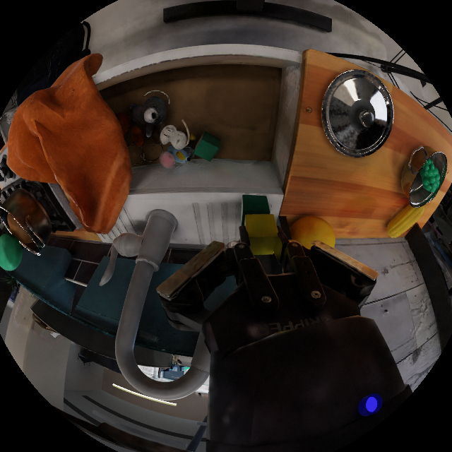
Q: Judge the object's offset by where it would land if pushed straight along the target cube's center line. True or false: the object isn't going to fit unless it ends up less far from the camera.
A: False
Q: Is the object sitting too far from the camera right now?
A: No
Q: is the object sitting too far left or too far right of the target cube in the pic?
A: too far right
